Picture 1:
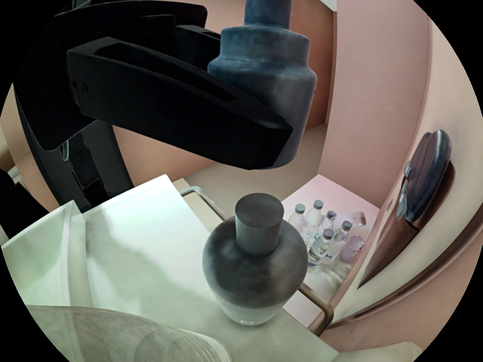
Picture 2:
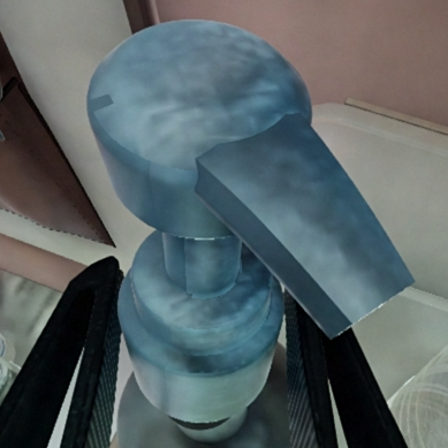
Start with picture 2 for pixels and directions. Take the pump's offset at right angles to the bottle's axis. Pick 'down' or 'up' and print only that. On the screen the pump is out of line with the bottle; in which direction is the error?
down
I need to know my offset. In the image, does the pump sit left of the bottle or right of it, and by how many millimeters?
Right of it, 5 mm
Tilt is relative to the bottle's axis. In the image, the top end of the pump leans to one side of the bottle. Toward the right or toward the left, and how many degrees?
Toward the right, 6°
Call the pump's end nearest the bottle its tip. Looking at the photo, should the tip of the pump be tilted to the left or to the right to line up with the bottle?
To the right.
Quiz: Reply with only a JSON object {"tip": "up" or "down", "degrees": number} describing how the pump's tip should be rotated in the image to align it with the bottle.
{"tip": "up", "degrees": 8}
